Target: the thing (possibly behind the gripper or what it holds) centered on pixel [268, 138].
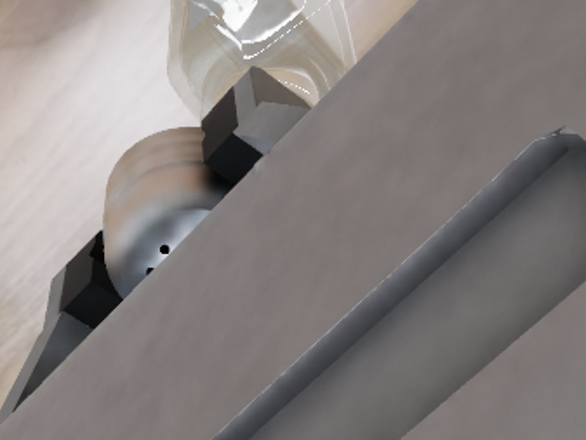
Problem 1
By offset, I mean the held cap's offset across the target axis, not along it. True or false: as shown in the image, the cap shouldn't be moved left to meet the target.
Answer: True

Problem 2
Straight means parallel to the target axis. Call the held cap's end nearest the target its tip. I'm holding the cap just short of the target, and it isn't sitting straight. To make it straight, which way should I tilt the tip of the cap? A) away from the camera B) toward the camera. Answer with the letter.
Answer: A

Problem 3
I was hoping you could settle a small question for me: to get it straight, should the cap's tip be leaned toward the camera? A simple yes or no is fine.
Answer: No

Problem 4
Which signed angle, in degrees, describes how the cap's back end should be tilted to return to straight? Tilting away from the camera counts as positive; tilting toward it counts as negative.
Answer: -3°

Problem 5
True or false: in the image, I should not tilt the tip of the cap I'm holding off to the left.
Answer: True

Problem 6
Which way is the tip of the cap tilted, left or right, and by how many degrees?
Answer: Left, 3 degrees

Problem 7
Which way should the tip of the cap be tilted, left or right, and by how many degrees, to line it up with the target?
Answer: Right, 3 degrees
